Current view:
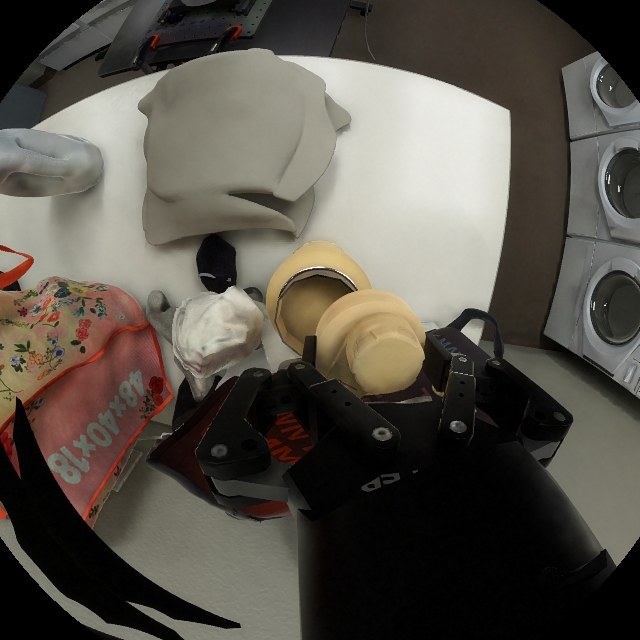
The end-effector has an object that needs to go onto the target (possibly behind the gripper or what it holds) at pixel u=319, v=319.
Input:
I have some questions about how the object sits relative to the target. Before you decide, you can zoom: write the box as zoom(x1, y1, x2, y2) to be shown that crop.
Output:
zoom(240, 190, 530, 480)
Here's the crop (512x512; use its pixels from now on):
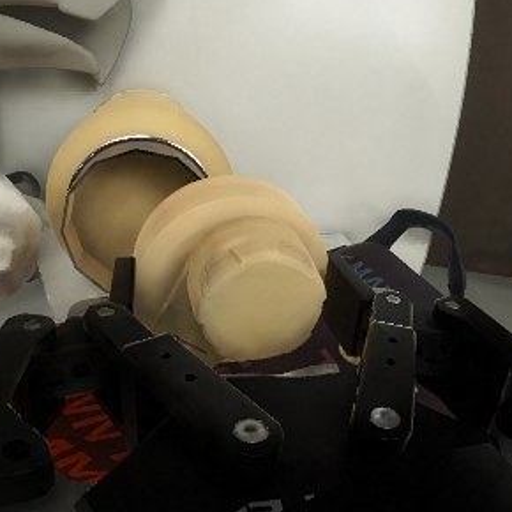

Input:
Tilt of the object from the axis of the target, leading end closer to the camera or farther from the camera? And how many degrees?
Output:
Closer, 9°

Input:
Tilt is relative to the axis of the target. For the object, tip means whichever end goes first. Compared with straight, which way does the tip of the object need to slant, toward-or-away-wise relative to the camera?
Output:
Away from the camera

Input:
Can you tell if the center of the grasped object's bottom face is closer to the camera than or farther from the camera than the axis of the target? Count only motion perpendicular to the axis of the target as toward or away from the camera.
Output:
Farther

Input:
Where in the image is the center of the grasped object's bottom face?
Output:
(224, 260)

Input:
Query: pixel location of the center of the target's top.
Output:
(140, 228)

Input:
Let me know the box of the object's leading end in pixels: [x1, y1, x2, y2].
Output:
[133, 174, 310, 330]

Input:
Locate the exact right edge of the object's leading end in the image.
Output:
(311, 240)

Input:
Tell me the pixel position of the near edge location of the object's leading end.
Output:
(209, 175)

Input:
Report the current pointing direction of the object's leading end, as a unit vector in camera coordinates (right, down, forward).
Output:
[-0.02, -0.46, 0.89]

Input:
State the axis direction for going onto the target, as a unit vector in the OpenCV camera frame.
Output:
[0.00, -0.33, 0.95]

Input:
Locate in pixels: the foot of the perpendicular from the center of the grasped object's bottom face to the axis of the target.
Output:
(140, 238)

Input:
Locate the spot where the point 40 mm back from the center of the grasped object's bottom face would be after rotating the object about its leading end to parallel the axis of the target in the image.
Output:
(244, 311)

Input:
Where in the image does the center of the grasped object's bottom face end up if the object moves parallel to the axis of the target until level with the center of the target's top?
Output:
(219, 249)
